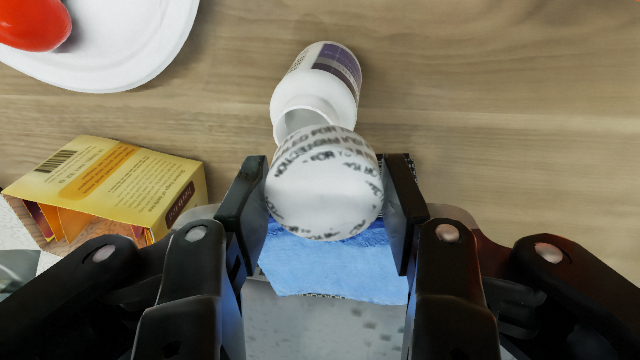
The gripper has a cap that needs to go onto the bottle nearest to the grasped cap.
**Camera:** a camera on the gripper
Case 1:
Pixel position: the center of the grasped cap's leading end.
(325, 170)
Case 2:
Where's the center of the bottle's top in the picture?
(304, 136)
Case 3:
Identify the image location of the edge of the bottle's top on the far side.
(297, 161)
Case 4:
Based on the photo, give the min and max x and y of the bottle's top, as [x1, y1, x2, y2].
[272, 105, 336, 163]
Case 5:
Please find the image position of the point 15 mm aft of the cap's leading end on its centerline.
(325, 196)
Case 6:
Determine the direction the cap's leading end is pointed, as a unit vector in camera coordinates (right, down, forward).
[0.02, -0.60, 0.80]
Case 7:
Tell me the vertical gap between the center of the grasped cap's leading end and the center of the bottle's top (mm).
35.4 mm
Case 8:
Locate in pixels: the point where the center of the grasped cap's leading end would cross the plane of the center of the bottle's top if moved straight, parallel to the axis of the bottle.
(337, 124)
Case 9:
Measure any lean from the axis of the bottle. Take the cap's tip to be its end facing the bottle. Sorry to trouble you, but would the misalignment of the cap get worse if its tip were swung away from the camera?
Yes
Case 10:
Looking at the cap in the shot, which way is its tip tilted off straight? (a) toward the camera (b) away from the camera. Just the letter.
b
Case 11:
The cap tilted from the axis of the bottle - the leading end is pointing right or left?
Left
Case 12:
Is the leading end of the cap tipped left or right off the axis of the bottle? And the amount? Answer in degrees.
Left, 7 deg
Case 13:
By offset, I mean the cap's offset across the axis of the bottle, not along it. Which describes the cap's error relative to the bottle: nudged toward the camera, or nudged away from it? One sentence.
It's nudged toward the camera.
